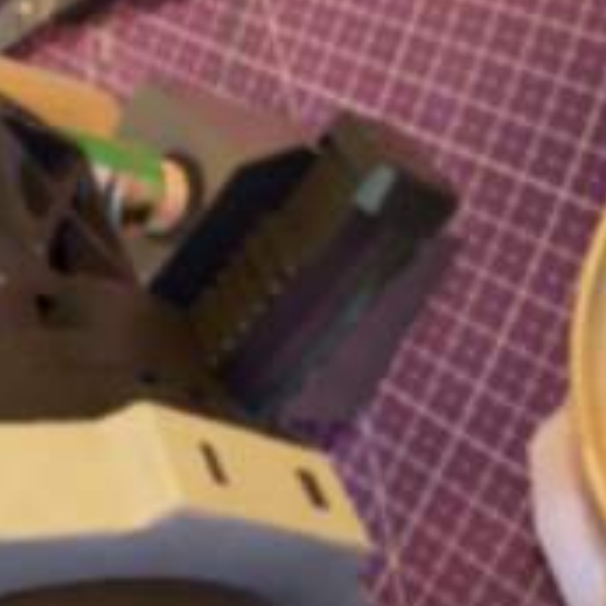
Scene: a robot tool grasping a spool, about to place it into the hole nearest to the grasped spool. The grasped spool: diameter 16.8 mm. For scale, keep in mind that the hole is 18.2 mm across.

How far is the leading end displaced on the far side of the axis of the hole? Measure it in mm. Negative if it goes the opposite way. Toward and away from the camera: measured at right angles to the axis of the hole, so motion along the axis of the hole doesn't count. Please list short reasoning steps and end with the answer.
Leading end at [163, 196], hole at [170, 198]
Gap along the axis ≈ 0.4 mm
Pushed straight in, it lands at [164, 196]
Its miss has a component of 6.6 px away from the camera
Scale that way ≈ 3.58 px/mm
Offset = 6.6 / 3.58 = 1.8 mm
So: 1.8
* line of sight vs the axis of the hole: 48 degrees
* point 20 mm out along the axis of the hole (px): [88, 180]
